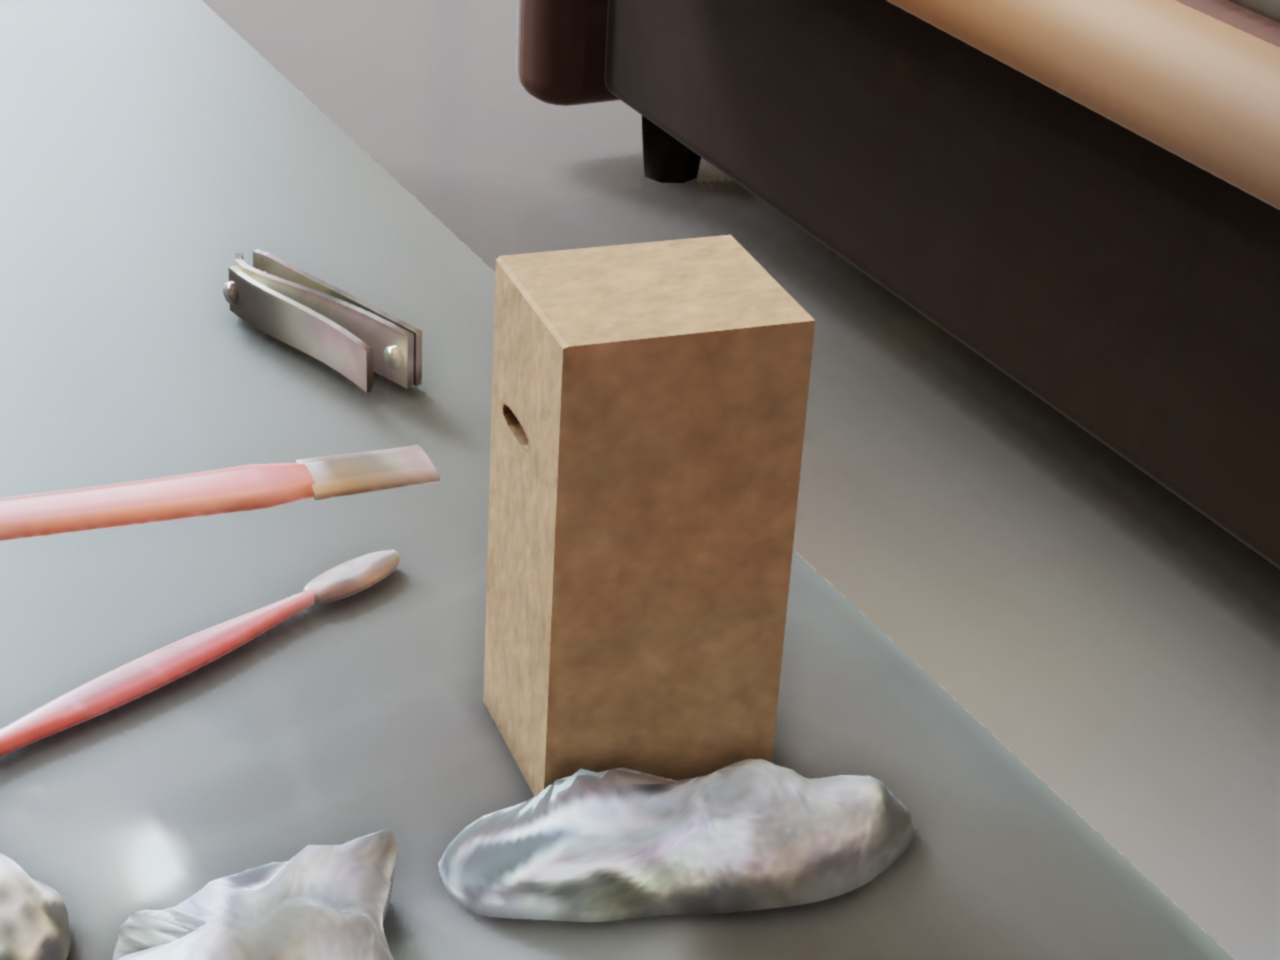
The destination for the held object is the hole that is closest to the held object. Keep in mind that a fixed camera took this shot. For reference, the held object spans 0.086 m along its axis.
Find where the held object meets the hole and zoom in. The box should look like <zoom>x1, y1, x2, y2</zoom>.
<zoom>110, 230, 670, 790</zoom>
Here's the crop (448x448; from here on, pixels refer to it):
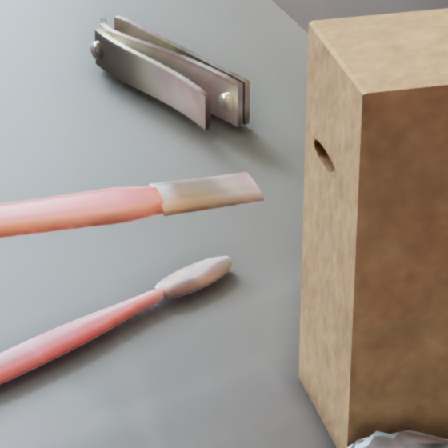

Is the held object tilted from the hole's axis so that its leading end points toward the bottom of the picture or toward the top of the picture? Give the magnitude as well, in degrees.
0°

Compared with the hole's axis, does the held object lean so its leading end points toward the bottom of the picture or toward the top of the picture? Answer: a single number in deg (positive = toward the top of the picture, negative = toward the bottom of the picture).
0

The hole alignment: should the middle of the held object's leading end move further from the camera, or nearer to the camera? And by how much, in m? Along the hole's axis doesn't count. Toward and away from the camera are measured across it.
0.002 m further

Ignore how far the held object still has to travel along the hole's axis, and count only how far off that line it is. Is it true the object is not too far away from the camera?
Yes

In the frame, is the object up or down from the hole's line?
It's down from the line in the frame.

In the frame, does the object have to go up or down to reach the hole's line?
It has to go up in the frame.
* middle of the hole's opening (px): (324, 157)
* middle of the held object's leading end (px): (255, 186)
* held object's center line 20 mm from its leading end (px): (118, 204)
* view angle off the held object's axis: 75°
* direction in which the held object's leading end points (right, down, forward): [0.93, -0.13, 0.34]
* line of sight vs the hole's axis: 74°
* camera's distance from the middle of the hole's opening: 28.1 cm
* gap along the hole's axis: 0.011 m
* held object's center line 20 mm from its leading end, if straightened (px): (117, 203)
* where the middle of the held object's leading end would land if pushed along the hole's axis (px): (330, 177)
